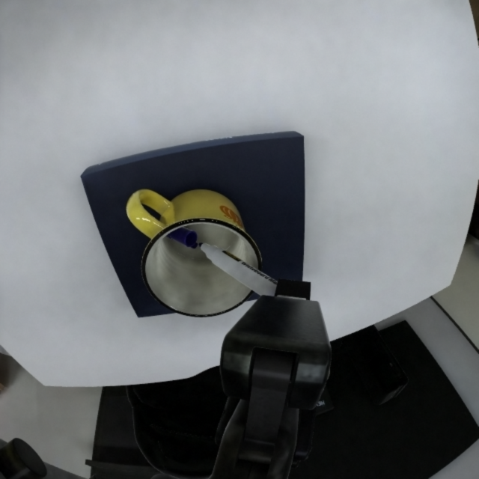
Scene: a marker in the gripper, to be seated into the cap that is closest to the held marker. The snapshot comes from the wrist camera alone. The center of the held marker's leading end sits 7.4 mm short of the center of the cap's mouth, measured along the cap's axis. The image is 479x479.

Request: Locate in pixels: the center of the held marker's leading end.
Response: (199, 243)
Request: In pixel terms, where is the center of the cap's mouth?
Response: (191, 239)
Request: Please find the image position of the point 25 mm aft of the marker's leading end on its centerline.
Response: (215, 254)
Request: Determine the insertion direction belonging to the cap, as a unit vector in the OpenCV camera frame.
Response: [-0.78, -0.29, 0.56]
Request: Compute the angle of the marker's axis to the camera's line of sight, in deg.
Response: 42
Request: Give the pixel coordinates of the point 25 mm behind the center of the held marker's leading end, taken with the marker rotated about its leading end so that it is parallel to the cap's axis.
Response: (218, 252)
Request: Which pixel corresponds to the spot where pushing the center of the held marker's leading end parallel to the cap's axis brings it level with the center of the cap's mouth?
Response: (193, 241)
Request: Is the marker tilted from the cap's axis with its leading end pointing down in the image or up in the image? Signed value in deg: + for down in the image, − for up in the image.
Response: -6
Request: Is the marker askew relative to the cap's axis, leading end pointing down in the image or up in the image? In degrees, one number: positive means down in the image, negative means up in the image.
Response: -6
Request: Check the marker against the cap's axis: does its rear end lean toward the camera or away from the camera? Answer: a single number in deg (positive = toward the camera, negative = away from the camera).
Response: 6
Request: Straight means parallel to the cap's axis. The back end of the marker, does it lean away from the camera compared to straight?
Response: No
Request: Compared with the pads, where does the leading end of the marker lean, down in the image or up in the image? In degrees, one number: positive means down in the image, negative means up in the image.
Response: -1
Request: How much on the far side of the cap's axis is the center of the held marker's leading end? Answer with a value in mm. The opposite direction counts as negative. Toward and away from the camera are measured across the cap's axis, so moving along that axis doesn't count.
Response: 4.6
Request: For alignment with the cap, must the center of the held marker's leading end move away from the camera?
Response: no
